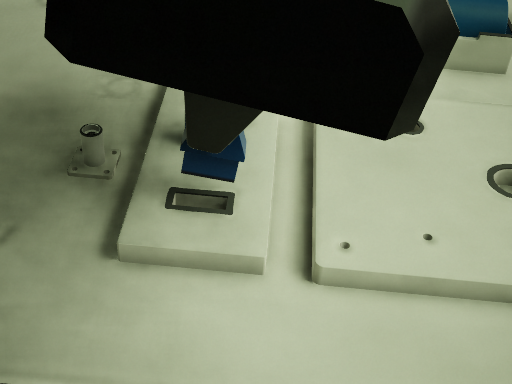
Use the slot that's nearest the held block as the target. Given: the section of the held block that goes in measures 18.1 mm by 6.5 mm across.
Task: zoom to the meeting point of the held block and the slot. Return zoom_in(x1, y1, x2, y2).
zoom_in(140, 120, 280, 260)
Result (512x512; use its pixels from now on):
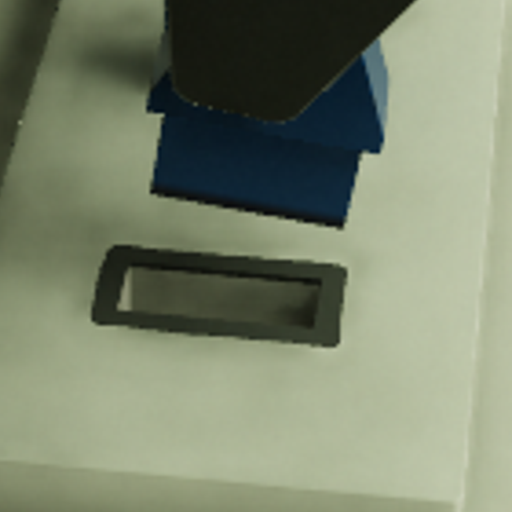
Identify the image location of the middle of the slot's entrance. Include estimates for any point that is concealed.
(219, 294)
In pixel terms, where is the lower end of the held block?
(250, 190)
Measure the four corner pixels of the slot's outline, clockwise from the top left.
(127, 260), (322, 279), (314, 329), (114, 310)
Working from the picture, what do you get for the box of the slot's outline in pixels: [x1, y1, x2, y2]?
[114, 260, 322, 329]
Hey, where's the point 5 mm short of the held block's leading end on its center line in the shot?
(259, 148)
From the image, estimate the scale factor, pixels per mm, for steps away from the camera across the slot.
6.7
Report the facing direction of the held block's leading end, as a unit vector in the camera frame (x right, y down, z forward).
[-0.20, 0.75, 0.63]
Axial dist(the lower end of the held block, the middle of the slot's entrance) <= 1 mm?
No
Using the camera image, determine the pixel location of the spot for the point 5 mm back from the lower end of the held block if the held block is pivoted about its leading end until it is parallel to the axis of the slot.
(251, 147)
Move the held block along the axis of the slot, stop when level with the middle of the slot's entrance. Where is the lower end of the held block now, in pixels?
(247, 308)
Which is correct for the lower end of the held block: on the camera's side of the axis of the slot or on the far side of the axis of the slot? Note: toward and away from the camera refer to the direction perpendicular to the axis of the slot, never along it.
Camera's side
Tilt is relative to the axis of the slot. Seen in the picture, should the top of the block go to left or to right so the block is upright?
left
